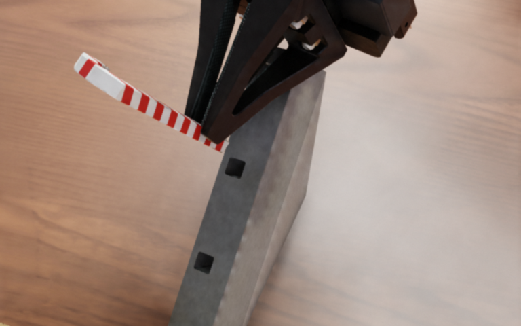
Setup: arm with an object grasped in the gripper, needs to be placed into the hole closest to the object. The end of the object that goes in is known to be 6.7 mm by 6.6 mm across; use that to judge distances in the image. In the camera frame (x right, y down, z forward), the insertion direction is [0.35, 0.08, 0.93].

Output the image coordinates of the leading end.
[221, 144]

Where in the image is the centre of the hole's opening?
[235, 167]

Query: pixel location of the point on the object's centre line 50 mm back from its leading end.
[168, 116]

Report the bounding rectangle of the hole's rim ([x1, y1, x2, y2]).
[224, 156, 245, 179]

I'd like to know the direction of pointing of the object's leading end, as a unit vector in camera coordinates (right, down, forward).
[0.39, 0.21, 0.90]

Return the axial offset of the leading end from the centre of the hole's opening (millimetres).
24 mm

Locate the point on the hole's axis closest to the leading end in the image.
[215, 163]

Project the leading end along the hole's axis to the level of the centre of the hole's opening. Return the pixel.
[240, 149]

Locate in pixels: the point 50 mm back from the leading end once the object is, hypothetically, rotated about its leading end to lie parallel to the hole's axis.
[172, 131]

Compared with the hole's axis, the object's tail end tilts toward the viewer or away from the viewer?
Away

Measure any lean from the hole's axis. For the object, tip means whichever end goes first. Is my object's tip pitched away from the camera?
No.

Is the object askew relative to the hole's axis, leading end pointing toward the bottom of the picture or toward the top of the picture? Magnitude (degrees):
Down, 7°

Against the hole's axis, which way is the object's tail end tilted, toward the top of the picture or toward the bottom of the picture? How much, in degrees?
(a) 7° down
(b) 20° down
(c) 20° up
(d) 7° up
d

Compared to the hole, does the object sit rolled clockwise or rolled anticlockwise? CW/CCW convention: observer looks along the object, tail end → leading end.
Clockwise

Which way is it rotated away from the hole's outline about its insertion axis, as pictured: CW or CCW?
CW

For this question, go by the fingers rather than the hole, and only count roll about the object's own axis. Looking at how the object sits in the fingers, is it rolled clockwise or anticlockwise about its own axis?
Clockwise
